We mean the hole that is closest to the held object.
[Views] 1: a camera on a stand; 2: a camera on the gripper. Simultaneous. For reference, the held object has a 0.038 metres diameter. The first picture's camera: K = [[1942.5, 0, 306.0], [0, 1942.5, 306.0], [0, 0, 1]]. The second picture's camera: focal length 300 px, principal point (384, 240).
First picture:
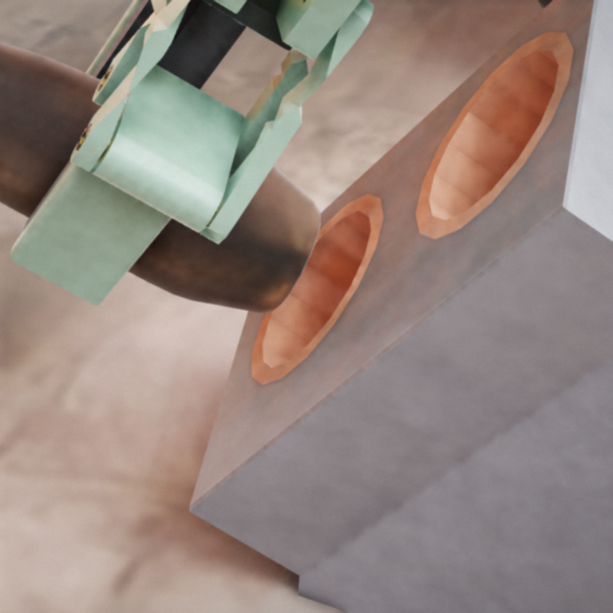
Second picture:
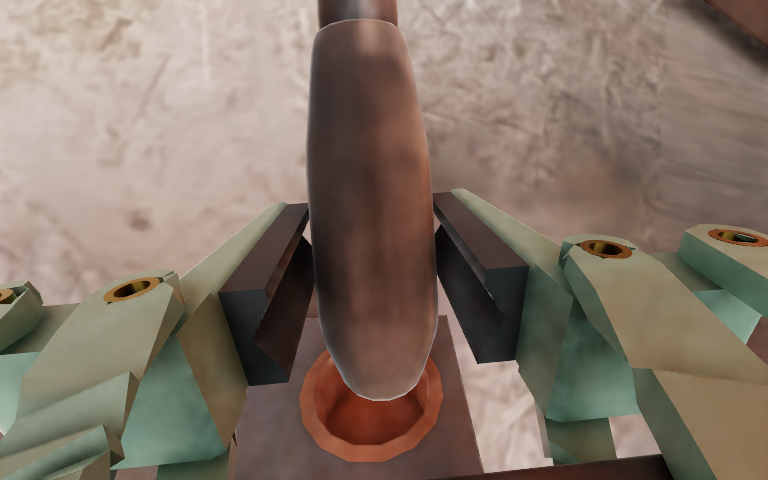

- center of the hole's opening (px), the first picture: (315, 288)
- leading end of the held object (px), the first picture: (297, 261)
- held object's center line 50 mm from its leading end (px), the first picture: (102, 167)
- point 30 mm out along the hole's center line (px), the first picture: (209, 220)
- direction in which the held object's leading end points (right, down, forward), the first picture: [0.88, 0.43, 0.20]
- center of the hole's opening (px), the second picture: (371, 384)
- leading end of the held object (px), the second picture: (382, 371)
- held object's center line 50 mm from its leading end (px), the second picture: (373, 238)
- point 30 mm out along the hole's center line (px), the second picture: (364, 321)
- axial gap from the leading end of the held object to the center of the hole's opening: 6.1 mm
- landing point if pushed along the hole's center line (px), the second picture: (383, 382)
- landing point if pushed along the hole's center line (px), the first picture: (318, 275)

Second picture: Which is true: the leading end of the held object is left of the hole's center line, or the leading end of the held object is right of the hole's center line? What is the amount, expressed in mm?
right, 4.5 mm

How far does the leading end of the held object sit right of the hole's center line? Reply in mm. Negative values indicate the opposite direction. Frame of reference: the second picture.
4.5

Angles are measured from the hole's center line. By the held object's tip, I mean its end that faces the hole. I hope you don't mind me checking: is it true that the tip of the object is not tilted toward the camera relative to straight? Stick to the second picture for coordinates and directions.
No

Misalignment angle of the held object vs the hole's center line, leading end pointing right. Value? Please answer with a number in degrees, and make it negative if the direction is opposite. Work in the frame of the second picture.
-1
